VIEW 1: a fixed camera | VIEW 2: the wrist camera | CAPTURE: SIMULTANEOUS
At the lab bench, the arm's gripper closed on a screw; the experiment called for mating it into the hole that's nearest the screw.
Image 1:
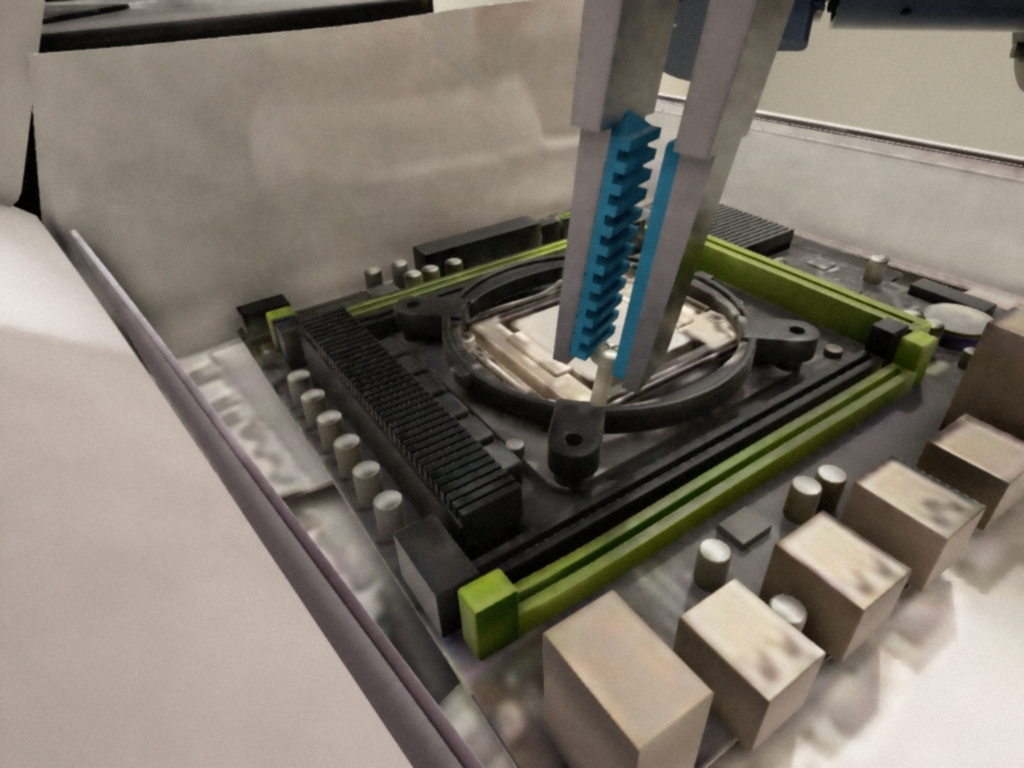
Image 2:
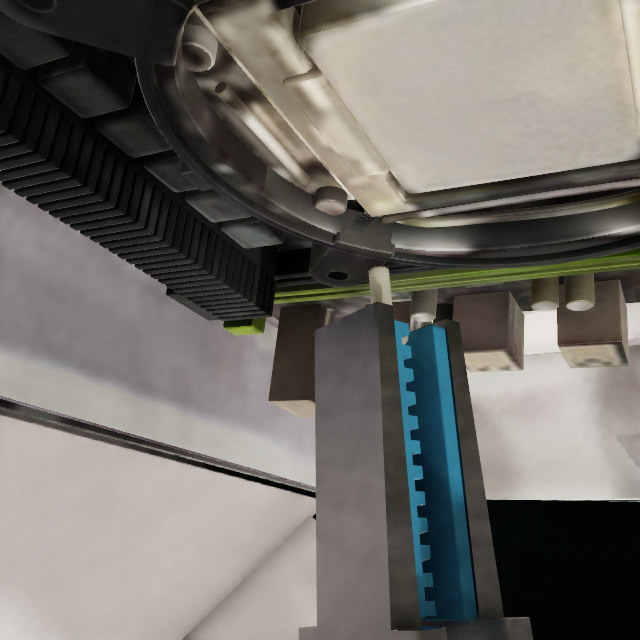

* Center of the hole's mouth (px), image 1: [574, 439]
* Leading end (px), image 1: [597, 403]
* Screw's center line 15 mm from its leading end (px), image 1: [610, 348]
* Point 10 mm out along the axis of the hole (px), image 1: [575, 403]
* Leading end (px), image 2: [378, 269]
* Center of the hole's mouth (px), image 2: [338, 276]
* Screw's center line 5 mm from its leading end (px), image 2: [380, 293]
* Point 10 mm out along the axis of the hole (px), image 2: [333, 322]
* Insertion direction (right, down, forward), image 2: [0.10, -0.94, 0.34]
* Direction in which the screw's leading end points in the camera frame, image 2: [-0.06, -0.94, 0.35]
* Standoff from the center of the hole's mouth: 1.9 mm
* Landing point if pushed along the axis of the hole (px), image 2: [379, 260]
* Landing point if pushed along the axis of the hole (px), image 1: [597, 410]
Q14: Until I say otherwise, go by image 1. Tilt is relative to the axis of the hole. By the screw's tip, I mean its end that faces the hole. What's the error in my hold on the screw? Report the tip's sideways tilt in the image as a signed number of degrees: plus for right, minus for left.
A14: -8°
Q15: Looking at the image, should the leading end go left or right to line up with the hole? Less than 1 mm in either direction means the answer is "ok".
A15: Left
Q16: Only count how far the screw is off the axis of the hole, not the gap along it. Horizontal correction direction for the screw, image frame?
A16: left
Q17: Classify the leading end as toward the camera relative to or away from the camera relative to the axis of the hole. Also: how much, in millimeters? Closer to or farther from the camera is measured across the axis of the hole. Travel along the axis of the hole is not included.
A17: Away, 11.0 mm
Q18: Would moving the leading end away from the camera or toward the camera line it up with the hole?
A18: Toward
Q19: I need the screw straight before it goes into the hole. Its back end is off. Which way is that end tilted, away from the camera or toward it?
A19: Away from the camera.
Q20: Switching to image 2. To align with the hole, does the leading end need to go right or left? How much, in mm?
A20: Left, 7.7 mm
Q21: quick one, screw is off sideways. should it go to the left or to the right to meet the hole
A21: to the left
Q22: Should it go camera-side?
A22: No.
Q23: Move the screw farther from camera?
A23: Yes
